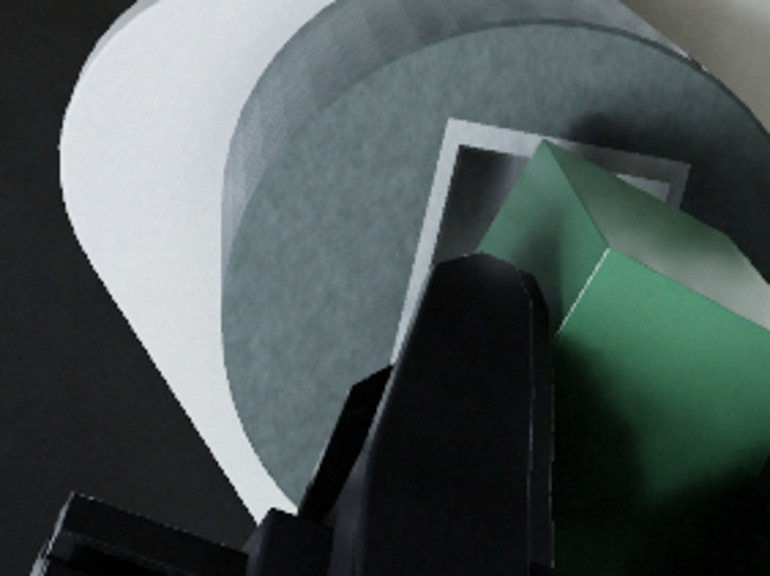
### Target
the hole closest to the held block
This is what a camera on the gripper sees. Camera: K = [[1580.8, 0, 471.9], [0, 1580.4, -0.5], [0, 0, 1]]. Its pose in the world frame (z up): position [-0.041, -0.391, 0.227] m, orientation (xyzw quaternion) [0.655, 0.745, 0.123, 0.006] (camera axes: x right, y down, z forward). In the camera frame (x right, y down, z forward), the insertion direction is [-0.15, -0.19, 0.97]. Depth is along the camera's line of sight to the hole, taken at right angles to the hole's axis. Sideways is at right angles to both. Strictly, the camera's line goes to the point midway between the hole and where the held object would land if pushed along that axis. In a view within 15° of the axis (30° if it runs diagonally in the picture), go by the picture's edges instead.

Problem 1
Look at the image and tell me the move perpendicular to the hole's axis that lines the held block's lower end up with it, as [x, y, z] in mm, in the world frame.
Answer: [3.0, -0.7, 0.0]

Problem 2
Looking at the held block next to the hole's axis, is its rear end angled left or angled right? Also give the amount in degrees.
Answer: left, 2°

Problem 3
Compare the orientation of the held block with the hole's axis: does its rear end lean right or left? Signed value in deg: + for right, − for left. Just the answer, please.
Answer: -2

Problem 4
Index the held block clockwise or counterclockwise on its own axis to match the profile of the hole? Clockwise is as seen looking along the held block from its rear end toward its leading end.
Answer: counterclockwise

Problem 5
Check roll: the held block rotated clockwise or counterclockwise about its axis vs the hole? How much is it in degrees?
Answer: clockwise, 17°

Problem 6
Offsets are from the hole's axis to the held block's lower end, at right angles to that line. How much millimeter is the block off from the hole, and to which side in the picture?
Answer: 2.2 mm to the right

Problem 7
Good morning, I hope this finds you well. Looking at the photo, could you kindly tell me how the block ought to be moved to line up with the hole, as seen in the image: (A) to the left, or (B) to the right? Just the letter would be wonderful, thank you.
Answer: A

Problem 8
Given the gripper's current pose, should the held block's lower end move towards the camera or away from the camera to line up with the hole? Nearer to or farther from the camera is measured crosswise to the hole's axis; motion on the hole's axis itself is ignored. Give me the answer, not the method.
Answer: away

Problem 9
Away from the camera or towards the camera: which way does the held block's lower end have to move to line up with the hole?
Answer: away

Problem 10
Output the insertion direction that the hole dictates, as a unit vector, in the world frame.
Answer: [0.00, 0.00, -1.00]

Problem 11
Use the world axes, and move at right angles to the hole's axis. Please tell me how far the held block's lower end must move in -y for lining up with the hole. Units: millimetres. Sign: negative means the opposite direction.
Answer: +0.7

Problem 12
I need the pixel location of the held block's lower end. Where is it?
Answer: (553, 325)

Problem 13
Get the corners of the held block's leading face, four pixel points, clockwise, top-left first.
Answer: (542, 136), (728, 235), (563, 505), (377, 416)

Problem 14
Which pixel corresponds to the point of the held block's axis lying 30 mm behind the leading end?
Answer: (606, 445)

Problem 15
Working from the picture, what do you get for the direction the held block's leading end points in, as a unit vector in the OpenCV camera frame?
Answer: [-0.12, -0.20, 0.97]

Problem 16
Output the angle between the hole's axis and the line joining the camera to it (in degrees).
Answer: 25°

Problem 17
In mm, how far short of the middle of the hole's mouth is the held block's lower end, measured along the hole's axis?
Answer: 10.2 mm

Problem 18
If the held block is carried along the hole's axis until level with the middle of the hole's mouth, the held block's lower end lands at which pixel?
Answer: (536, 293)
